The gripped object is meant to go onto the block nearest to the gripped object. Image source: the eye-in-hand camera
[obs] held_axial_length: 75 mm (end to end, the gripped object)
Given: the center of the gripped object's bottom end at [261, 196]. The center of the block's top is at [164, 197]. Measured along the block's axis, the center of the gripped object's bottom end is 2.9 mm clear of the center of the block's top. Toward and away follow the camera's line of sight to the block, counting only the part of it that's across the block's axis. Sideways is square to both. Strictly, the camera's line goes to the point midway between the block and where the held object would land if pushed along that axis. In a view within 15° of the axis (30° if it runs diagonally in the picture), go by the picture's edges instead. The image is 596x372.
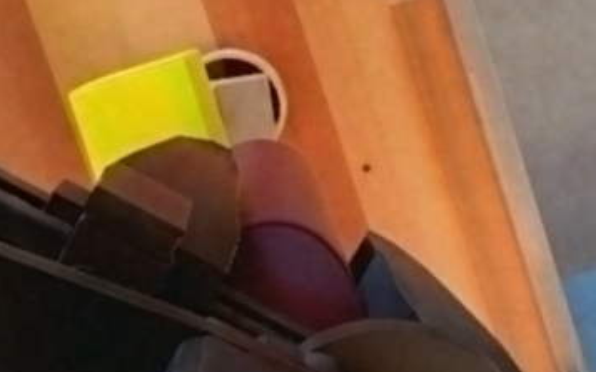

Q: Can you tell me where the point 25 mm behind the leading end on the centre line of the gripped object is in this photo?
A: [262, 231]

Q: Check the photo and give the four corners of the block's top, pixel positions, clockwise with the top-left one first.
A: [64, 92], [184, 56], [262, 300], [145, 332]

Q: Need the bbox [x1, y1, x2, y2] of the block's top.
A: [64, 56, 262, 332]

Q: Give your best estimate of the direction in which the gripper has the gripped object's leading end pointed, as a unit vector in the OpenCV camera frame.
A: [0.02, -0.13, 0.99]

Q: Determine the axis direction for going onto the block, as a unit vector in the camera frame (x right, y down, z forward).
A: [0.08, -0.13, 0.99]

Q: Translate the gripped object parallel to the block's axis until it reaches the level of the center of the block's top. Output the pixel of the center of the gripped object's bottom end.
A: [261, 193]

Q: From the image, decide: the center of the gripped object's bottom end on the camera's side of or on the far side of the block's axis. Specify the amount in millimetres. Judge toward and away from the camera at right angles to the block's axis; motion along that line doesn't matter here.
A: 9.6 mm to the camera's side

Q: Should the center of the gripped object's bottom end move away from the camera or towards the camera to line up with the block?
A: away

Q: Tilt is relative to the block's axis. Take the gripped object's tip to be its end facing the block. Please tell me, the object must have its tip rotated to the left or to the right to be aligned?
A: To the right.

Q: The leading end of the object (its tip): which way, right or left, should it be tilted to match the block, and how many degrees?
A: Right, 3°

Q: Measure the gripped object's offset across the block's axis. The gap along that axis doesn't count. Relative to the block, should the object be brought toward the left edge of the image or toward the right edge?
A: It should be brought toward the left edge.

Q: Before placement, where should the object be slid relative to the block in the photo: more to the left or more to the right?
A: It should be slid more to the left.
